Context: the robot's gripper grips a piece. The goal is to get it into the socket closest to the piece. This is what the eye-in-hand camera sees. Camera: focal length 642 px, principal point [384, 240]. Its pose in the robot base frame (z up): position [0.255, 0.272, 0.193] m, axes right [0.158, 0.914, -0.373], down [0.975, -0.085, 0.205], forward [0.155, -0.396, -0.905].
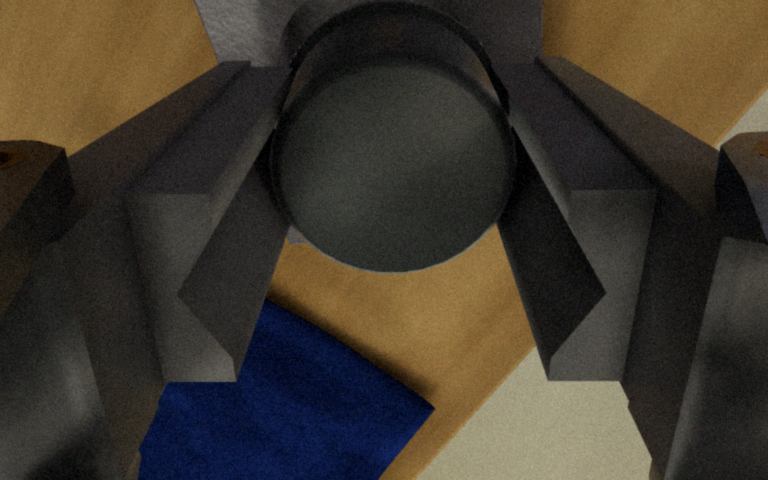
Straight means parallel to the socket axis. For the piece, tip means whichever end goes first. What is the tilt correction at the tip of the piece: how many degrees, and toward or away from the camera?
10° toward the camera
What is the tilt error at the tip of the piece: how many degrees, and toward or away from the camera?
10° away from the camera
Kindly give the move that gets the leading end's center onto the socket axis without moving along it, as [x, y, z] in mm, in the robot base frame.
[0.9, -3.9, 0.4]
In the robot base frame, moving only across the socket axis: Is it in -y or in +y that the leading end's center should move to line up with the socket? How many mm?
4 mm -y
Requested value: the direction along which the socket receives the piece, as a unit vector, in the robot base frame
[-0.52, -0.20, -0.83]
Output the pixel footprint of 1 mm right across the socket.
5.1
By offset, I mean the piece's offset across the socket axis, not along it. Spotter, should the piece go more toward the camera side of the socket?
No
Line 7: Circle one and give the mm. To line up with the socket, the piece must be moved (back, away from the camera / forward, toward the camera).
Back, away from the camera, 2 mm
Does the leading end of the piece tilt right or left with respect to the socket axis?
Left
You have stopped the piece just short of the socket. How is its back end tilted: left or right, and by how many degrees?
Right, 2°
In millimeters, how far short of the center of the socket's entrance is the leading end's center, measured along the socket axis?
16 mm
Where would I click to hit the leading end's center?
[391, 113]
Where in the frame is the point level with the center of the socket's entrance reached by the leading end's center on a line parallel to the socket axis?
[394, 71]
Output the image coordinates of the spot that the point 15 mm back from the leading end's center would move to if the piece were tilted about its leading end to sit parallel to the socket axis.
[387, 162]
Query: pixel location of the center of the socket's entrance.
[375, 79]
